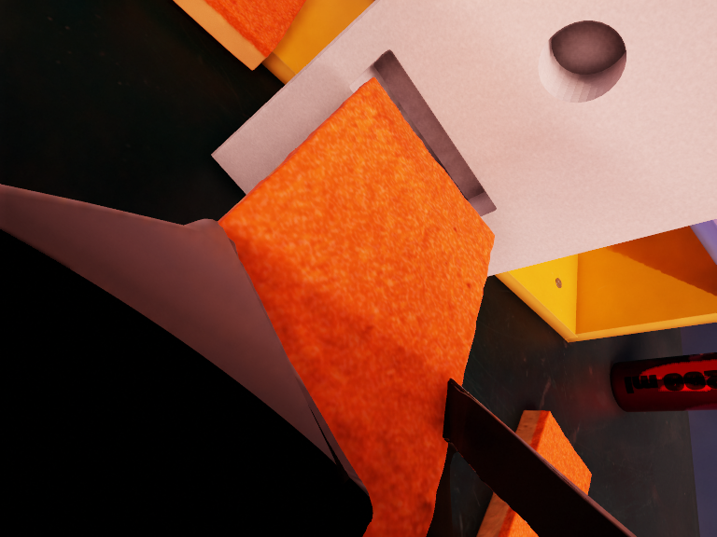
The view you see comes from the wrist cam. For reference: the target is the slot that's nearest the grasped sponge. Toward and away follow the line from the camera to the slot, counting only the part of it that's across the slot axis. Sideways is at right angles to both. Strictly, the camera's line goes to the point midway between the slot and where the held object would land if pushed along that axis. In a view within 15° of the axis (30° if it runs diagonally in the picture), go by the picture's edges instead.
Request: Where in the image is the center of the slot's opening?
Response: (424, 148)

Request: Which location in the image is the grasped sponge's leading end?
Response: (416, 176)

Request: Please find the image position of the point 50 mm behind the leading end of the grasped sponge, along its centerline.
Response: (370, 260)

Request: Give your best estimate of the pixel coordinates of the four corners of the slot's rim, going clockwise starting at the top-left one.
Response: (346, 83), (390, 48), (499, 211), (451, 228)

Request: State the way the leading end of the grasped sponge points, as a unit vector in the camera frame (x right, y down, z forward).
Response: [0.34, -0.59, 0.73]

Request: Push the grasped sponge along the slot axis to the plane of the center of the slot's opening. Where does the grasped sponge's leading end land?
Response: (432, 153)

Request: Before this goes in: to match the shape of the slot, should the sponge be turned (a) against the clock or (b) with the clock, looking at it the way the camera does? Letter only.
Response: b

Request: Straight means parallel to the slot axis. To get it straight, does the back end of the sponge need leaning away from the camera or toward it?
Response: Away from the camera

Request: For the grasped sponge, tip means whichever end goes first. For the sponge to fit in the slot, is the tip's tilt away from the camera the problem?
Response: Yes

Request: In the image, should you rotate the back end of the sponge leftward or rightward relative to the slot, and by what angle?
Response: Leftward, 2°

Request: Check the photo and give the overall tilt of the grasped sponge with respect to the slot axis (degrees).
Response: 9°
